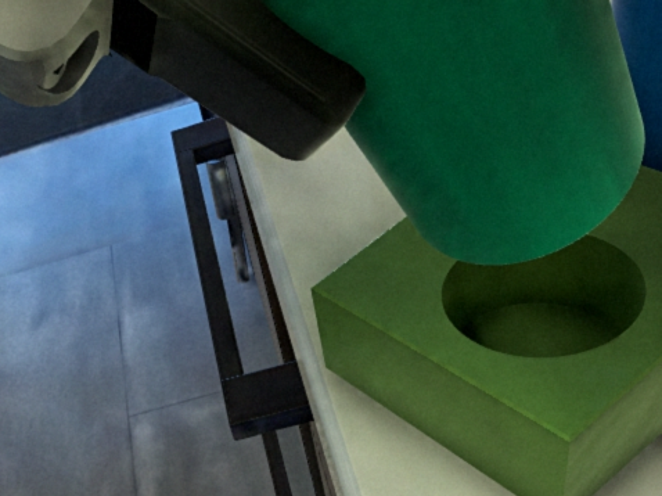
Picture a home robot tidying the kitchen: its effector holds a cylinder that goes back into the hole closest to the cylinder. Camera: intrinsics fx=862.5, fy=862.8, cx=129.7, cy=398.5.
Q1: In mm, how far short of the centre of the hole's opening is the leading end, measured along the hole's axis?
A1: 32.0 mm

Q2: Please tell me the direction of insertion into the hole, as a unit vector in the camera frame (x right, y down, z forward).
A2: [0.29, 0.64, 0.71]

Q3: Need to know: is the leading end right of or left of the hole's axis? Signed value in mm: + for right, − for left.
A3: -3.7

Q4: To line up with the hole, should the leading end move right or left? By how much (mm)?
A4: right, 3.7 mm

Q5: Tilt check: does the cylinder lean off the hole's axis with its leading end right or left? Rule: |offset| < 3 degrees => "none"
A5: right

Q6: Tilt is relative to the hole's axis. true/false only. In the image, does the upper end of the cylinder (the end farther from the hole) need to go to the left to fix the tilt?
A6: false

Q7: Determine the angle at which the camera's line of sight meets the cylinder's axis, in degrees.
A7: 37.6 degrees

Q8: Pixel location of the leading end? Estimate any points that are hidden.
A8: (518, 168)

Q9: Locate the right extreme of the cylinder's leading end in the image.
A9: (645, 143)

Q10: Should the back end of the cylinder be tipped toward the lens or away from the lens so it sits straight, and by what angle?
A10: Away from the lens, 19.1°

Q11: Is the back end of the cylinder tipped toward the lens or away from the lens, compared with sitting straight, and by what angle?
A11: Toward the lens, 19.1°

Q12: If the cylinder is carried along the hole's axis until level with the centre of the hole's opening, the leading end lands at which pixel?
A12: (512, 334)

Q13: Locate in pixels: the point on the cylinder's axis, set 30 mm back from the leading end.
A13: (445, 16)

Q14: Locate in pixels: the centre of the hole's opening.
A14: (539, 289)

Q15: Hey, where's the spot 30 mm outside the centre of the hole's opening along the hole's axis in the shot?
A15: (549, 133)

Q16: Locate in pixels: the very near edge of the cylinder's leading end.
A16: (523, 264)

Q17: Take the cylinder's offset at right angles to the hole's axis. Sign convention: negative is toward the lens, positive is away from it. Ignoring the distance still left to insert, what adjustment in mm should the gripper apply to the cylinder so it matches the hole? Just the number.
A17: 10.4

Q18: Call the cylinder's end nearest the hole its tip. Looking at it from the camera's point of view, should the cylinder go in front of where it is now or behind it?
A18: behind
